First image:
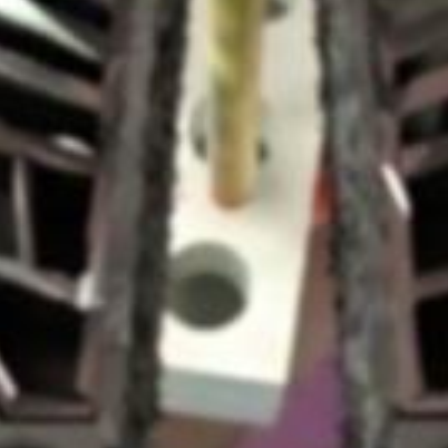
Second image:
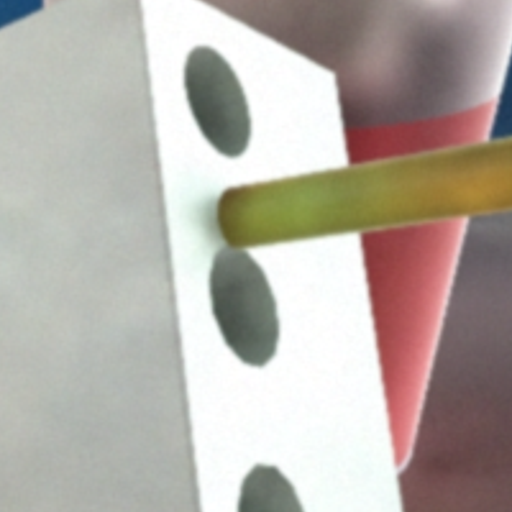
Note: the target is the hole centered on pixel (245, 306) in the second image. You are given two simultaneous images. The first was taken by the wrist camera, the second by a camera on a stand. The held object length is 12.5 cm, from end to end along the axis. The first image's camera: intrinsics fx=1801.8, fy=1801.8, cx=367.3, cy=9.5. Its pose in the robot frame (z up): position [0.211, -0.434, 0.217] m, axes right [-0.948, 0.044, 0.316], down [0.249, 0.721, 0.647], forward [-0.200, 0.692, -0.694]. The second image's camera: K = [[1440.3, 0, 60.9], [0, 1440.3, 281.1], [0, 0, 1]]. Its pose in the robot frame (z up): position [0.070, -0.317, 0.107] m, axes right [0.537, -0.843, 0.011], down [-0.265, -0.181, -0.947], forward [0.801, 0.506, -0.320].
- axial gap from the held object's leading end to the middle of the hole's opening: 0.06 cm
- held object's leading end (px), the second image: (233,218)

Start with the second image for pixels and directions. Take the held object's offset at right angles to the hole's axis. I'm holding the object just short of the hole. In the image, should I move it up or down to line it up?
down
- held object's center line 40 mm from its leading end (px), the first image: (237,38)
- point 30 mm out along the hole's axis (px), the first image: (240,46)
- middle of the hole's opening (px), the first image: (232,129)
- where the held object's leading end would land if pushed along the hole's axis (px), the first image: (230,191)

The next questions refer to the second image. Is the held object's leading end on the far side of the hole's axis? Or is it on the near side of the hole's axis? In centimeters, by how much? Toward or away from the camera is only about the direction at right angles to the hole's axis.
far side, 0.16 cm

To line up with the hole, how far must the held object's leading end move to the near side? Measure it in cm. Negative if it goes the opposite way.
+0.16
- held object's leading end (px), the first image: (230,189)

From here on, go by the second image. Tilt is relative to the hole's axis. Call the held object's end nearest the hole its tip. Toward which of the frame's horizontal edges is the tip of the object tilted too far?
Toward the top edge

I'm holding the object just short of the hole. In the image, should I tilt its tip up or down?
Down
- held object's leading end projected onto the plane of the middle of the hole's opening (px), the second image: (228,220)
